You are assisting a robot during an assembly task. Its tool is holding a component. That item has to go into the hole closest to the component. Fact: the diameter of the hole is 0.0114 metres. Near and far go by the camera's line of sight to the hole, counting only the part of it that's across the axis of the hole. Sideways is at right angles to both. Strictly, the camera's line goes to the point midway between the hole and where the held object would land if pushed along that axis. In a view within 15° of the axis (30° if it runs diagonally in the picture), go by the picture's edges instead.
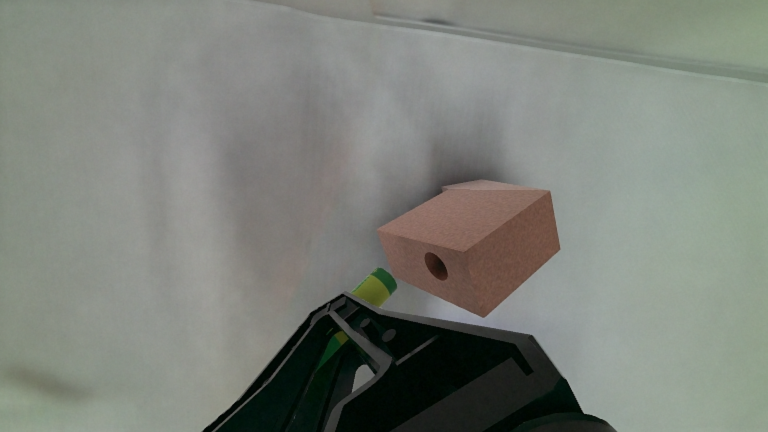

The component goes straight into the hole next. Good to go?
Not yet. Swing the component's rear end 11.0° up in the image, pivoting on its leading end. Move the component 6 mm down in the image and 5 mm closer to the camera. Then guide it straight in.
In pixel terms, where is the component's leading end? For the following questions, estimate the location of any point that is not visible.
(388, 275)
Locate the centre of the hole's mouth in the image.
(435, 266)
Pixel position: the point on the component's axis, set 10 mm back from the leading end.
(369, 295)
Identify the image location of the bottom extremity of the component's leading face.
(399, 286)
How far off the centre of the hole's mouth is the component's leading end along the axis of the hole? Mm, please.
15 mm
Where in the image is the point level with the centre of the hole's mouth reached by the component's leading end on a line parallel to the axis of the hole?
(420, 255)
